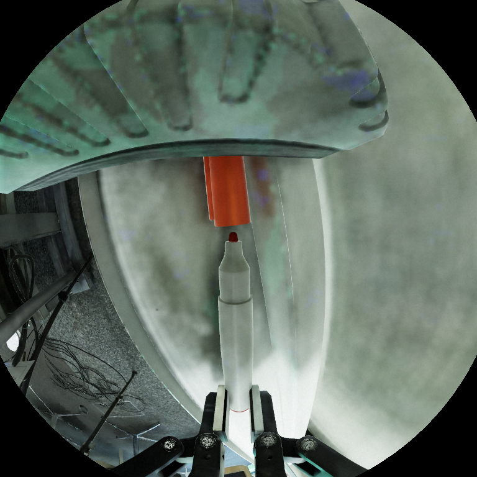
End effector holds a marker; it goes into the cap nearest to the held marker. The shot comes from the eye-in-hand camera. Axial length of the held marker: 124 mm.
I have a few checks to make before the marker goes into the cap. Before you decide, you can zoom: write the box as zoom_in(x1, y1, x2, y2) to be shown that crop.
zoom_in(160, 200, 260, 300)
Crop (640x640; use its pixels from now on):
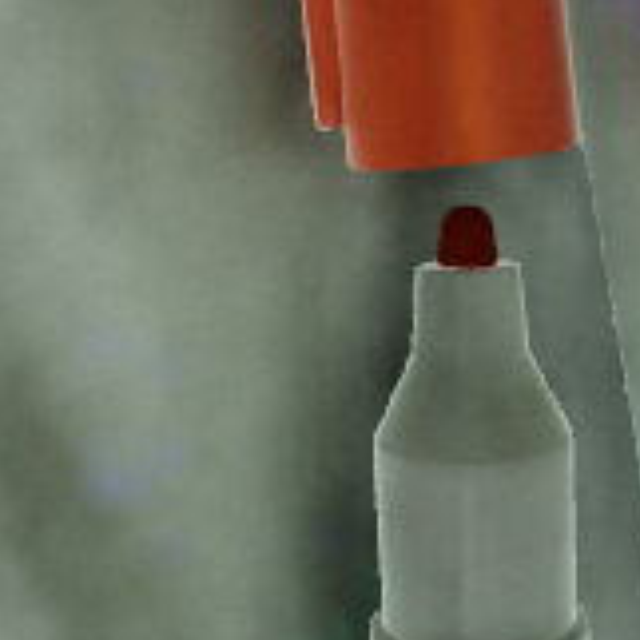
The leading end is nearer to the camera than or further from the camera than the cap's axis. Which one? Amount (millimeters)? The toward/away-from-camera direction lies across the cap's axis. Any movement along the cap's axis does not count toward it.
Unclear from this view: somewhere between 9 mm nearer and 5 mm further. A closer look or another angle would help.
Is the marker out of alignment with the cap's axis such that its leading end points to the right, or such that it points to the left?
right
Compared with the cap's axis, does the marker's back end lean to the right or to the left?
left
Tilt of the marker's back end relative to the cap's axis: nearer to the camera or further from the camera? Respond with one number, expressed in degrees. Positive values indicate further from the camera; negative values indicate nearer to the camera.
-4
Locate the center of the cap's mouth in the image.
(464,153)
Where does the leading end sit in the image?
(466,205)
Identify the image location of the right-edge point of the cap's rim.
(566,142)
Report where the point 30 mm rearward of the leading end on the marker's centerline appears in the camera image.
(478,620)
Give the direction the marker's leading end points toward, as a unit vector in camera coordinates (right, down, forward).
[-0.02, -0.99, -0.11]
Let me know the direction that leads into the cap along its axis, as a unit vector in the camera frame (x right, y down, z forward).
[-0.10, -0.98, -0.17]
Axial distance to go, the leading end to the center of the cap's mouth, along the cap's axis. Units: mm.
3 mm
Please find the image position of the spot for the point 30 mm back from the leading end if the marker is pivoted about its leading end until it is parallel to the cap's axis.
(510,607)
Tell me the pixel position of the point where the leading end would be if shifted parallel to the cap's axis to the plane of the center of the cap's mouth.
(461,156)
